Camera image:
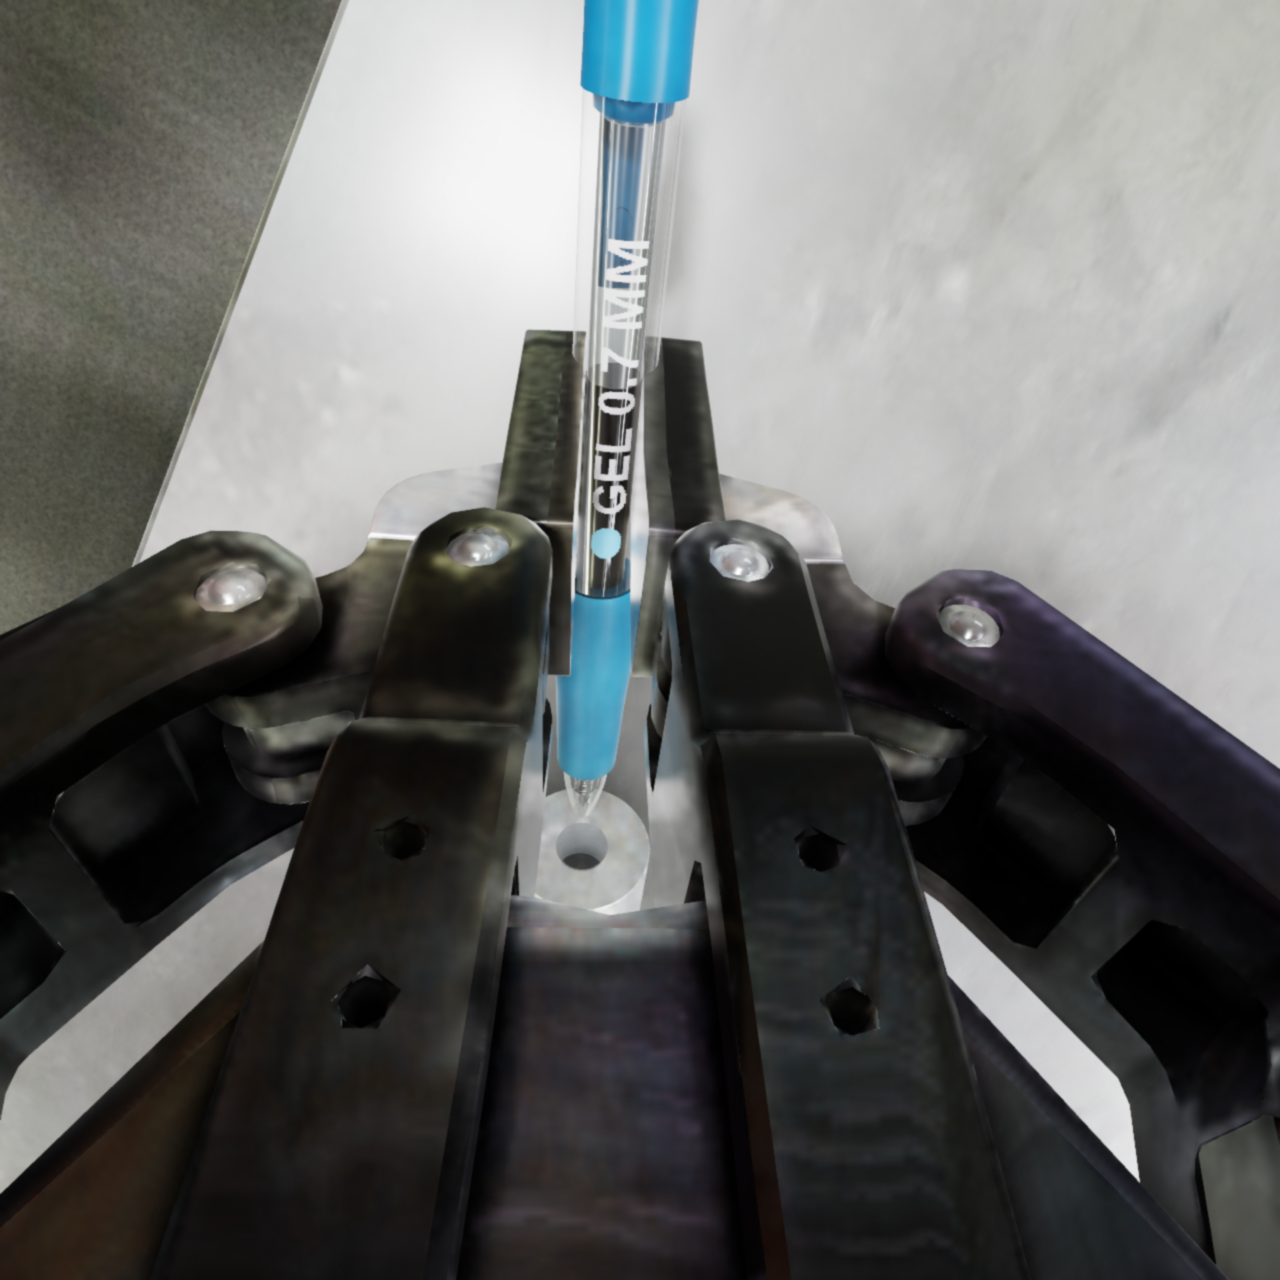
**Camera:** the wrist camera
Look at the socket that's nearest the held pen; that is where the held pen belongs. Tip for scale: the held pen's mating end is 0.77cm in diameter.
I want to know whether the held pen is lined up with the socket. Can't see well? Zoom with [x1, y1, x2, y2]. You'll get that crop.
[480, 680, 700, 900]
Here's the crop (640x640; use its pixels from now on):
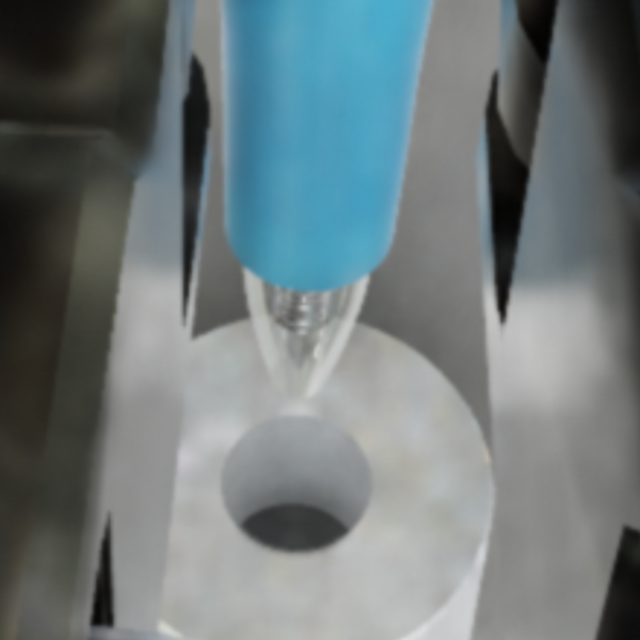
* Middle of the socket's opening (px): (296, 482)
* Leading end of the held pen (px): (298, 375)
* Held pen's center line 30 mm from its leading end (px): (323, 41)
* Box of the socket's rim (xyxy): [221, 415, 372, 552]
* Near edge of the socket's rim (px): (292, 552)
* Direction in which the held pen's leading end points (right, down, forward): [-0.09, 0.73, 0.68]
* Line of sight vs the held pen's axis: 36°
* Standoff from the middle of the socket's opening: 9 mm
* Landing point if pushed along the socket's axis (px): (294, 446)

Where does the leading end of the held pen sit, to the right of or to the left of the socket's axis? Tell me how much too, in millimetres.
0 mm

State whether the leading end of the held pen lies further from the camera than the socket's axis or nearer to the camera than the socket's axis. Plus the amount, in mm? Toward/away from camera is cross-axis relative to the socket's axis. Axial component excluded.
Further, 3 mm

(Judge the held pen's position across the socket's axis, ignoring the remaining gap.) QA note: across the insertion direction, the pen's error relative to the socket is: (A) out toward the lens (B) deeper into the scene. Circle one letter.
B

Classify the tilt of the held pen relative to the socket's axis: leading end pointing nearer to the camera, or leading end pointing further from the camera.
Nearer
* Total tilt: 7°
